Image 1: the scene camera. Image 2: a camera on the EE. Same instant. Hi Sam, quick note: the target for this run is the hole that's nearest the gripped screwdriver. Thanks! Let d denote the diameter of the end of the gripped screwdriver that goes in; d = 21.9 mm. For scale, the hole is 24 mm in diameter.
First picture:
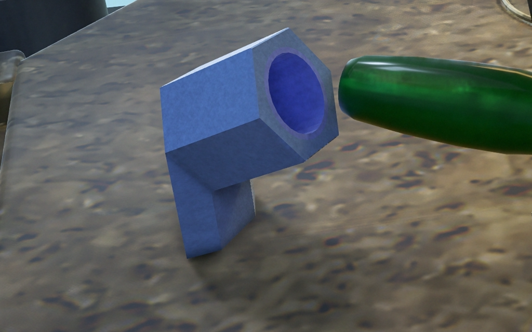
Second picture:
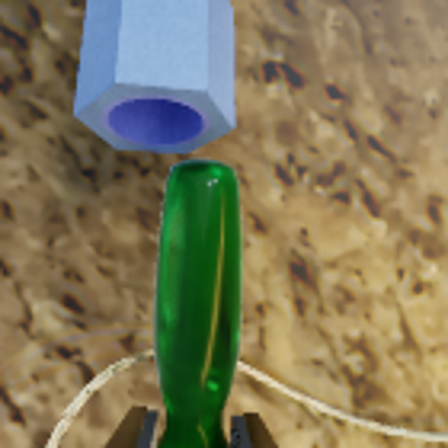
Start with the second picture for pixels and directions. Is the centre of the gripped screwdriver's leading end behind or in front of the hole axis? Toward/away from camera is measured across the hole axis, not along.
behind
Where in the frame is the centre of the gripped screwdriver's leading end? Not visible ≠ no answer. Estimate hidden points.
[203, 160]
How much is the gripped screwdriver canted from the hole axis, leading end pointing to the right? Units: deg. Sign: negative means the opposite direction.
0
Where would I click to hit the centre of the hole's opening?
[155, 123]
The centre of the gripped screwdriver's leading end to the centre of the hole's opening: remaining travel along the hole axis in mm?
7 mm
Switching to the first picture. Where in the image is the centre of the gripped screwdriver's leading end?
[344, 85]
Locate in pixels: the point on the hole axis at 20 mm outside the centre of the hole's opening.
[352, 72]
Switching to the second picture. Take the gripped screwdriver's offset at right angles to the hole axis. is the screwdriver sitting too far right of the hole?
yes
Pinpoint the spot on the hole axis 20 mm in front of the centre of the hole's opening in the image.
[151, 197]
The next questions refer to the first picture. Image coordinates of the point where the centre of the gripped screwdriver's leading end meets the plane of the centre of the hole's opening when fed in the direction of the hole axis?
[325, 92]
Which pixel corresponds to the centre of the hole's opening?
[297, 93]
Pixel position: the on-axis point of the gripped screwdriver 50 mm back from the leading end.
[515, 111]
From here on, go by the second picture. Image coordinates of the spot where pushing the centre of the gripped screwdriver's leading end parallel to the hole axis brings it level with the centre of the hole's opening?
[203, 135]
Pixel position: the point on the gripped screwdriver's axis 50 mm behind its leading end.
[196, 348]
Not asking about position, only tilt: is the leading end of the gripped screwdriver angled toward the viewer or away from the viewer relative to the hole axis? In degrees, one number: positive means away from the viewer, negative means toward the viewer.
-27
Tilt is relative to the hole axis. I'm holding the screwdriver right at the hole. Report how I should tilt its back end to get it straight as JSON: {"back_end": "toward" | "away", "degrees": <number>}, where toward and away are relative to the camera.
{"back_end": "toward", "degrees": 27}
